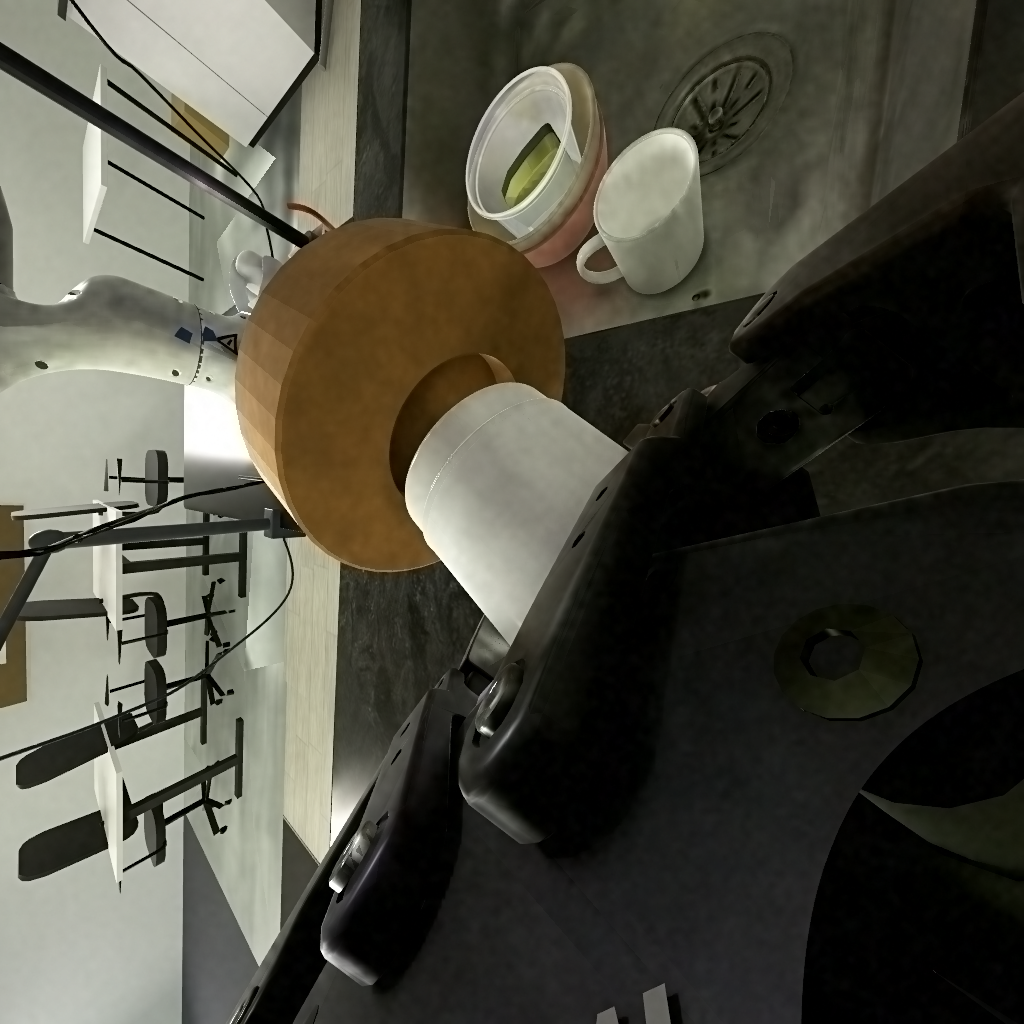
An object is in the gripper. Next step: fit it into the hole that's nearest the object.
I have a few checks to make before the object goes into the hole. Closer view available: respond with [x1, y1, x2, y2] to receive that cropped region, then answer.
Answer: [320, 260, 690, 630]
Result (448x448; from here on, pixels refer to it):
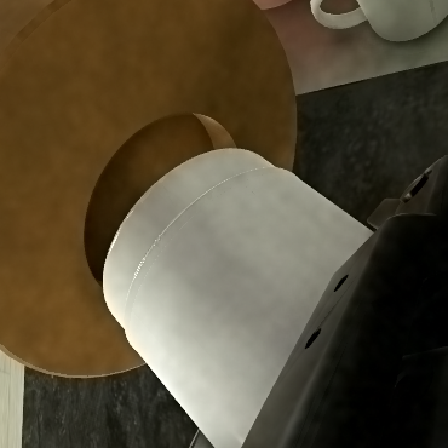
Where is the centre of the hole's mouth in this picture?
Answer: (174, 218)
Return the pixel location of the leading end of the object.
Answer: (194, 244)
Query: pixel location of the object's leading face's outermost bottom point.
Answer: (131, 320)
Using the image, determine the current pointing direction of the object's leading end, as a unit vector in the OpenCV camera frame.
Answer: [-0.65, -0.64, 0.40]
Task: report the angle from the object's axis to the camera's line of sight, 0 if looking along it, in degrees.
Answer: 56°
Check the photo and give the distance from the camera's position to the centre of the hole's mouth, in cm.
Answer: 14.9 cm
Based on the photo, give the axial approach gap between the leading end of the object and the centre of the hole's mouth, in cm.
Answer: 1.8 cm
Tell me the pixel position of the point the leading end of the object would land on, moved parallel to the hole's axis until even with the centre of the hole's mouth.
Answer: (159, 221)
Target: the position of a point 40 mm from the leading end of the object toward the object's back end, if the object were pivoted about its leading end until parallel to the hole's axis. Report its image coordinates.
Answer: (290, 308)
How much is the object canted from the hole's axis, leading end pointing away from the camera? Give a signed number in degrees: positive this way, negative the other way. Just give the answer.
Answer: -3
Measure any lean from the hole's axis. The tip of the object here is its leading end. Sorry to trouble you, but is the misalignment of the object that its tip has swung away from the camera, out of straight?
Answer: No
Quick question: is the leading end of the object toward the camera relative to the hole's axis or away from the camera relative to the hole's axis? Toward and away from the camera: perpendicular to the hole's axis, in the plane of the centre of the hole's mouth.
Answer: toward
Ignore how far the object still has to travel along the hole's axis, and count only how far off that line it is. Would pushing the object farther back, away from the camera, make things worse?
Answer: No
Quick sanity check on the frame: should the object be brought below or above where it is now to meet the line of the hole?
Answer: Above
